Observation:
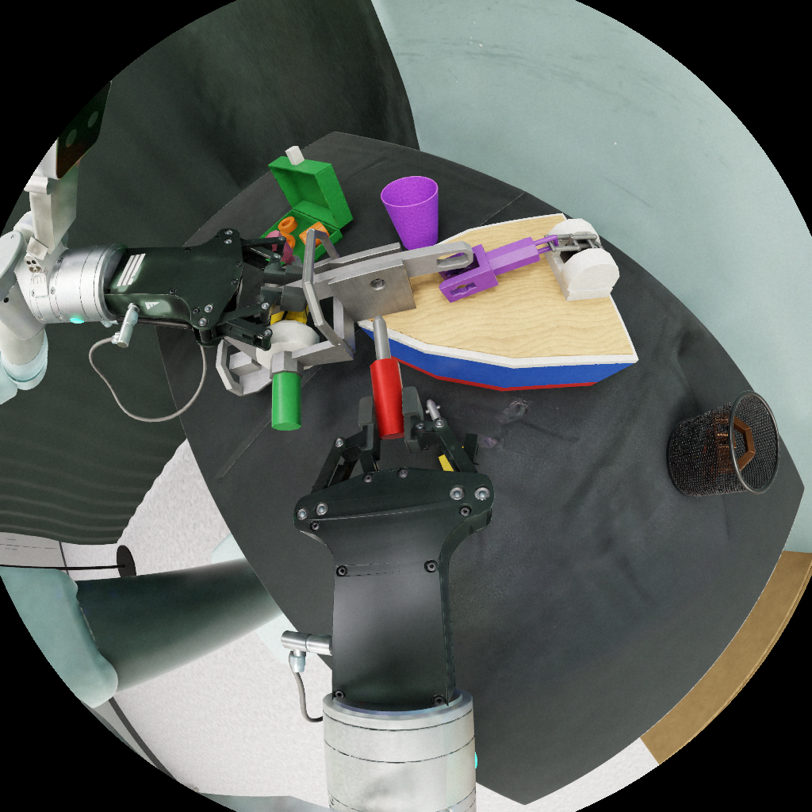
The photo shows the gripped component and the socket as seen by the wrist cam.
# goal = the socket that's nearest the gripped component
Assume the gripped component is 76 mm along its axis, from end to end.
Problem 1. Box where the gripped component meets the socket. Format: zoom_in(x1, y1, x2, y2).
zoom_in(300, 250, 420, 370)
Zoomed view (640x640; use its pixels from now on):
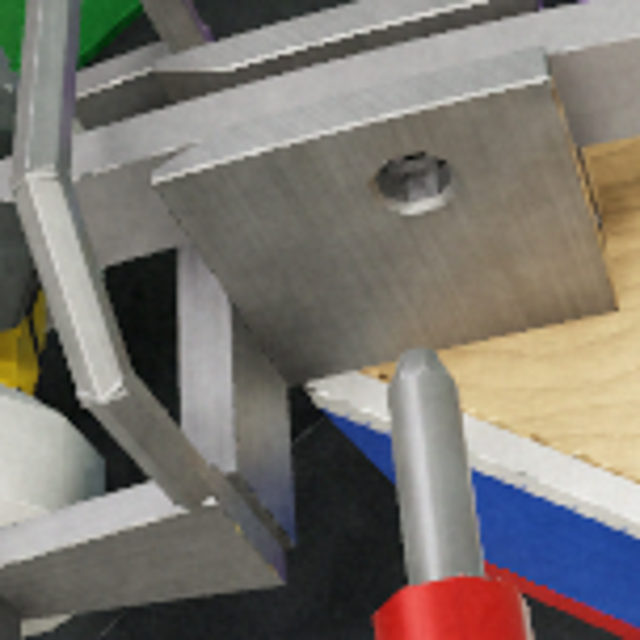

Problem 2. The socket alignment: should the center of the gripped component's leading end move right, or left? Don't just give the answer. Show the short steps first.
Leading end at x=418, y=355, socket at x=415, y=183
Gap along the axis ≈ 25.0 mm
Pushed straight in, it lands at x=403, y=196
Its miss has a component of 13.1 px left
Scale that way ≈ 7.98 px/mm
Offset = 13.1 / 7.98 = 1.6 mm
Answer: Right

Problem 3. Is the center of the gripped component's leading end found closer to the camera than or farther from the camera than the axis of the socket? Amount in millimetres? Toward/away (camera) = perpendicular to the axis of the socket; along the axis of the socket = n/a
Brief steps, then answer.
Leading end at x=418, y=355, socket at x=415, y=183
Gap along the axis ≈ 25.0 mm
Pushed straight in, it lands at x=403, y=196
Its miss has a component of 11.3 px farther from the camera
Scale that way ≈ 5.01 px/mm
Offset = 11.3 / 5.01 = 2.3 mm
Answer: Farther, 2.3 mm

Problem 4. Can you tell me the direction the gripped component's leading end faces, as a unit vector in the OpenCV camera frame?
[-0.14, -0.95, 0.27]

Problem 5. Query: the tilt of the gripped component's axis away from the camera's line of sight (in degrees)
57 deg

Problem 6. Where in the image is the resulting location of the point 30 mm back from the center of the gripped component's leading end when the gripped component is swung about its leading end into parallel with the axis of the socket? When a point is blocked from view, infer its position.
x=441, y=579
